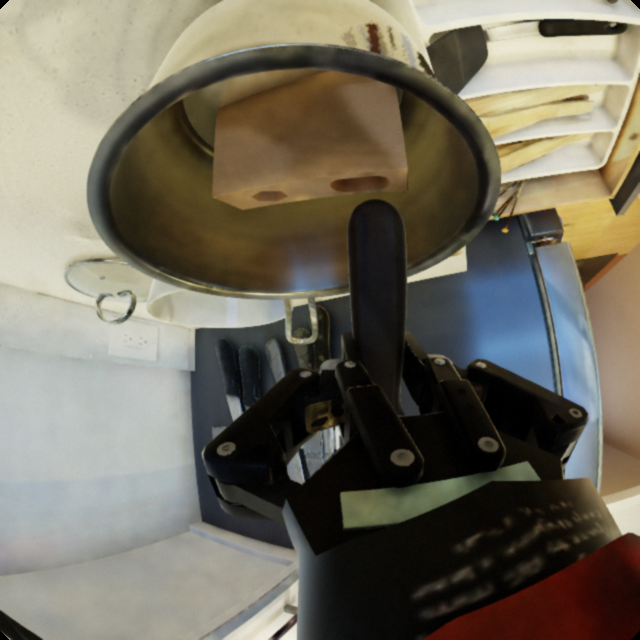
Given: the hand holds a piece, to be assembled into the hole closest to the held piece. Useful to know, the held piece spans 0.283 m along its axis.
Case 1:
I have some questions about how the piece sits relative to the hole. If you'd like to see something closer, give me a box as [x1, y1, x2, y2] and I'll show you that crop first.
[220, 70, 490, 340]
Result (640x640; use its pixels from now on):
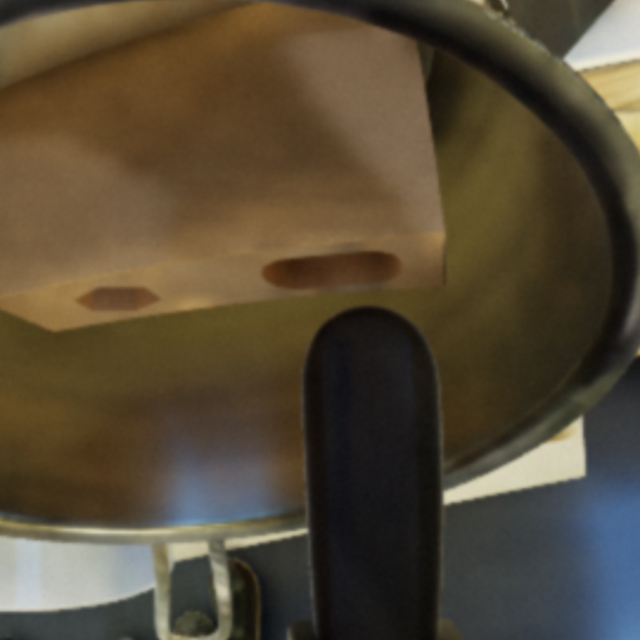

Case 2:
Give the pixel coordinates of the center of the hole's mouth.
(332,271)

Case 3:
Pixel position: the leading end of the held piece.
(365,306)

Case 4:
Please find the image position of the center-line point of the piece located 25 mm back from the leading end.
(372,419)

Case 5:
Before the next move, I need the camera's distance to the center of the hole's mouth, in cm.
16.3 cm

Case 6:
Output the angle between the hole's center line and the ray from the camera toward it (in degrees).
71°

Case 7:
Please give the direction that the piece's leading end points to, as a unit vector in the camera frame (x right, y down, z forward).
[-0.05, -0.98, -0.17]

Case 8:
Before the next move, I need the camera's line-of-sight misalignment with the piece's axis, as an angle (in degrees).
78°

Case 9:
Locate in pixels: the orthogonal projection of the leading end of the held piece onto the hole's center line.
(335,305)

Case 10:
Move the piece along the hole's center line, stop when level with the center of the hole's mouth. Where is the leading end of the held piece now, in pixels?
(363,272)

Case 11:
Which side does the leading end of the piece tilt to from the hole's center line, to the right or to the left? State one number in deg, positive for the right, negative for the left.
0

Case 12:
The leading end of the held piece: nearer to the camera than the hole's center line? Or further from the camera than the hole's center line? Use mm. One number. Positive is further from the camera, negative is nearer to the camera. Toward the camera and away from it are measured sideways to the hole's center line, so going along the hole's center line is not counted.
2.0

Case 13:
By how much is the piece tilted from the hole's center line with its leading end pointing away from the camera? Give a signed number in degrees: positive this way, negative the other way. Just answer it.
-4
